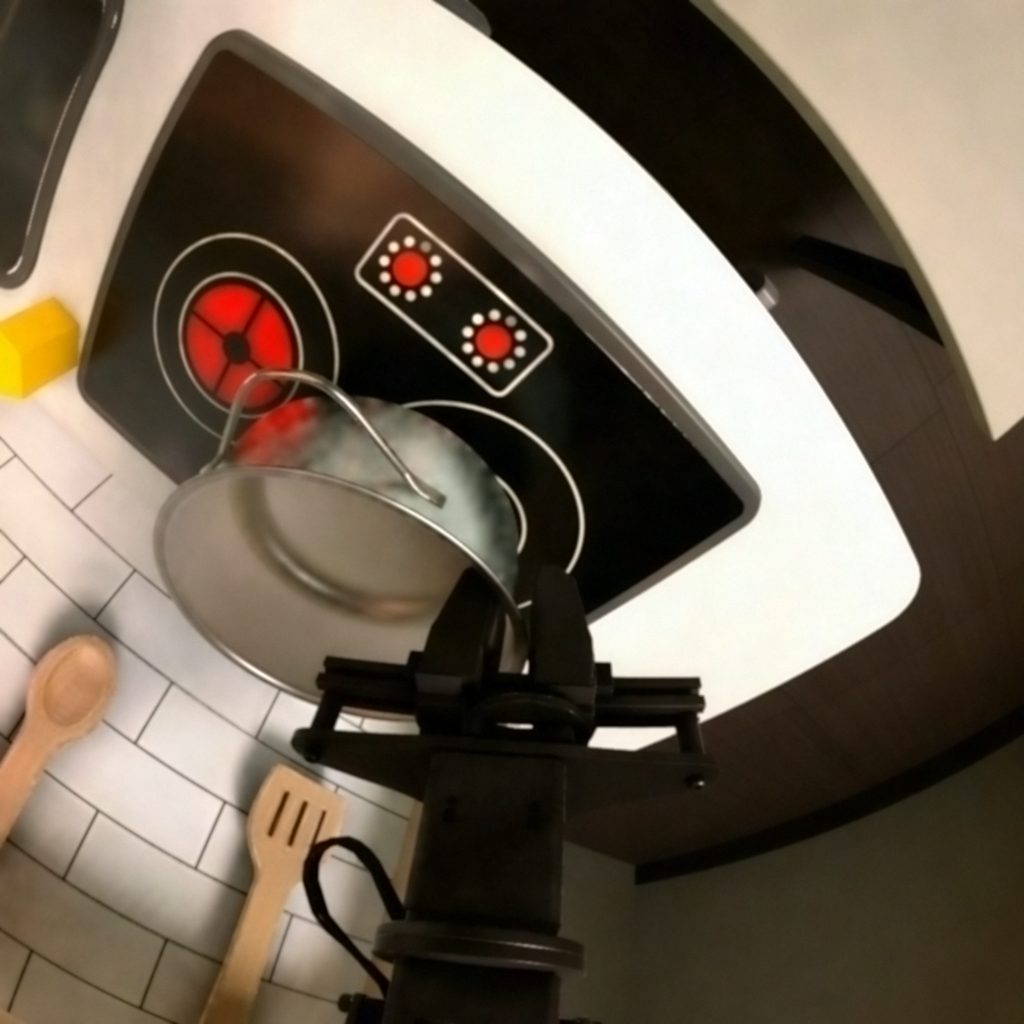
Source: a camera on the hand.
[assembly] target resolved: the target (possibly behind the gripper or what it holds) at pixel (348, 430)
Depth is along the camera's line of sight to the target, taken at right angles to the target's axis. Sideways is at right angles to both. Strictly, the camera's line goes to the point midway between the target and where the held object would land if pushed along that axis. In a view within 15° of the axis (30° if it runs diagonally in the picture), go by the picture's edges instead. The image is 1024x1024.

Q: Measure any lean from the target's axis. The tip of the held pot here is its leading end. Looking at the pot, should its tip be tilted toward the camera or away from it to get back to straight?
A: away

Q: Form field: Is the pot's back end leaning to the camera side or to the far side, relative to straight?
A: The back end leans 3° to the far side.

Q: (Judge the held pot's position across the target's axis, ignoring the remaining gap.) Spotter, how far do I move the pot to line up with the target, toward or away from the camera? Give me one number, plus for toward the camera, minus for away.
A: +8.5 mm

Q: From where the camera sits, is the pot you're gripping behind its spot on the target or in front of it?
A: Behind

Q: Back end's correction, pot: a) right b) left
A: b

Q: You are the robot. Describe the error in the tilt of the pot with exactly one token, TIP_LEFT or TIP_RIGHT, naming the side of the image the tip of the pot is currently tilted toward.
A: TIP_LEFT

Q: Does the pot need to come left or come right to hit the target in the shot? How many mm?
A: Left, 25.9 mm
